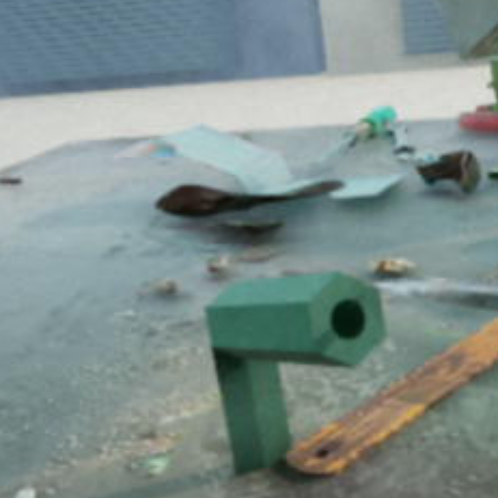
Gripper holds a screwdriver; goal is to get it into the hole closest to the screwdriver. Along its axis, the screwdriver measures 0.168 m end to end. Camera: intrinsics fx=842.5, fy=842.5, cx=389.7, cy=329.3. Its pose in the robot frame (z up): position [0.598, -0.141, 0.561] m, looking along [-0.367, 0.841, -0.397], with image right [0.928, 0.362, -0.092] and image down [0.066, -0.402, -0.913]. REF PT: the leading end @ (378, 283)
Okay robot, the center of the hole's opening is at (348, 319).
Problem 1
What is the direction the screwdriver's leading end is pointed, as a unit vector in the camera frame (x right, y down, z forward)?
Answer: [-0.67, -0.12, 0.73]

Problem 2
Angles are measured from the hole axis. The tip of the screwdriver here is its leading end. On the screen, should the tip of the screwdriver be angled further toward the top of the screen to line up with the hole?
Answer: No

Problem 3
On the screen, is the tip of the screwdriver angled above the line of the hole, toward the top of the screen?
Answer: Yes

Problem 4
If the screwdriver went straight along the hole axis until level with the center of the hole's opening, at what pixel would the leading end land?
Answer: (373, 283)

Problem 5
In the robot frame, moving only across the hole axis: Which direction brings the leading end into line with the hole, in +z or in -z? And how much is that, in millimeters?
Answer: -z, 5.8 mm

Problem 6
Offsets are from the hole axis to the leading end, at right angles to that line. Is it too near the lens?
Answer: No

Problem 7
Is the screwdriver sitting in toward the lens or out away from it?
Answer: out

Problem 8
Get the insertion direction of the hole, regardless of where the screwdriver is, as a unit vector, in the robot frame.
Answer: [-0.82, 0.50, -0.28]

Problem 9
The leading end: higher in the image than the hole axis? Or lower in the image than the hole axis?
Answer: higher

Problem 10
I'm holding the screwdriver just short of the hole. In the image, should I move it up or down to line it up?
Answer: down

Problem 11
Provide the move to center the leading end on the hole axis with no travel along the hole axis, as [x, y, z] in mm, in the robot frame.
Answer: [-3.3, -8.7, -5.8]

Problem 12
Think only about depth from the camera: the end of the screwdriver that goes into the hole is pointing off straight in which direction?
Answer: Toward the camera
